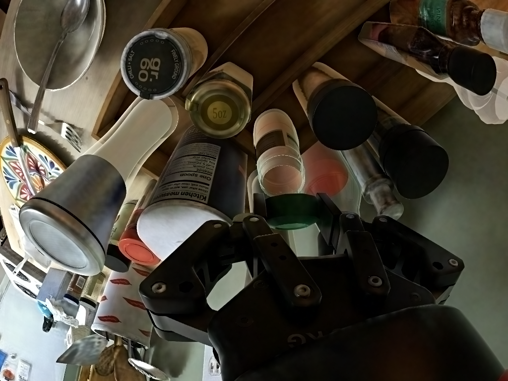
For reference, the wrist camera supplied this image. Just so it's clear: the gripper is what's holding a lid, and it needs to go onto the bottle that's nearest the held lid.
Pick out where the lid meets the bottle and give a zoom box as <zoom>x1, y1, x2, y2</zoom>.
<zoom>230, 130, 360, 260</zoom>
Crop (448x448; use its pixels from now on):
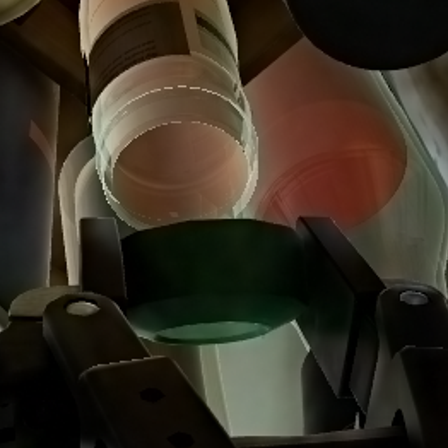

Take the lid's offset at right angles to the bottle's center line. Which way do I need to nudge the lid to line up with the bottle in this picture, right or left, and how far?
Left, 2.7 mm

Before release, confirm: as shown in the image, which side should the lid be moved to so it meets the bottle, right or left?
Left

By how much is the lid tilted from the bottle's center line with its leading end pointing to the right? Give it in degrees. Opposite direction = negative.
4

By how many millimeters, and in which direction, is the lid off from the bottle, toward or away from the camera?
3.4 mm away from the camera

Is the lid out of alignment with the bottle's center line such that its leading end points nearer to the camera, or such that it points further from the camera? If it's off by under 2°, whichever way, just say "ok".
nearer

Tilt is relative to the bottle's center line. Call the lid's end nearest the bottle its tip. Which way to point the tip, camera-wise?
Away from the camera.
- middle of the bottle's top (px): [181, 181]
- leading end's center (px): [204, 250]
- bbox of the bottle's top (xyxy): [102, 115, 258, 238]
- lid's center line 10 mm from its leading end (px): [208, 297]
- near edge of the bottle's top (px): [170, 115]
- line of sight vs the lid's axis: 74°
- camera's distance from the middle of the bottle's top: 17.7 cm
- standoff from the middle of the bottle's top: 19.3 mm
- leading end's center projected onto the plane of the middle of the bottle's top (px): [195, 190]
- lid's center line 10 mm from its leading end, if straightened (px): [210, 285]
